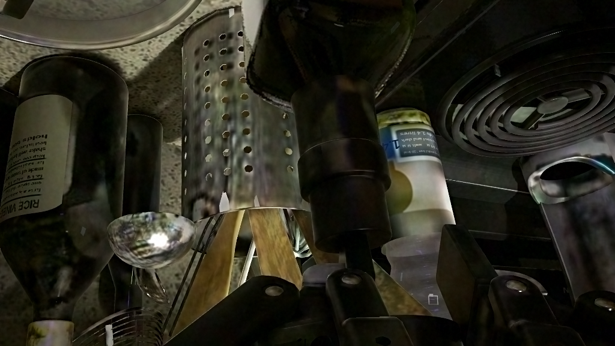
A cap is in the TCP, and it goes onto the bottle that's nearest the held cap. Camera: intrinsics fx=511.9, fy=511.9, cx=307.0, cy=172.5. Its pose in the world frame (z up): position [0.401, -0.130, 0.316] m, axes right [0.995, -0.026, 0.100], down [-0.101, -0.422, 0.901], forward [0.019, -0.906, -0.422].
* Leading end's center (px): (408, 325)
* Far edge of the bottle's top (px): (356, 252)
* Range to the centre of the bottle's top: 16.3 cm
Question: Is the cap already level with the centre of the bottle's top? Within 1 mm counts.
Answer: No
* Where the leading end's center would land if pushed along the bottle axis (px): (392, 239)
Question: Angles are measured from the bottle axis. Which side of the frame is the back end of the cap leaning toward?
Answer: Left
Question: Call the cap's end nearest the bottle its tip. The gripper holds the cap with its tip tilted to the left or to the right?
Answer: The tip is tilted to the right.
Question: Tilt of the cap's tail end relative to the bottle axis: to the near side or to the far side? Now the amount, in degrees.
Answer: 4° to the near side
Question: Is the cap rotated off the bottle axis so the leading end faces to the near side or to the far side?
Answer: Far side
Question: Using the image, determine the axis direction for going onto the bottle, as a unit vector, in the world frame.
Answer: [0.00, 0.00, -1.00]
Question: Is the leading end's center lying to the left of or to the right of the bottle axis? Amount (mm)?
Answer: 12.3 mm right
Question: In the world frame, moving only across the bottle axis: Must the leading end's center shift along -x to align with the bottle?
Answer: Yes
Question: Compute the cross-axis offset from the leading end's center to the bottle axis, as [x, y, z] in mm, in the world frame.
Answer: [-12.6, 0.8, 0.0]
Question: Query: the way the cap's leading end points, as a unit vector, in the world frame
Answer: [0.14, -0.05, -0.99]
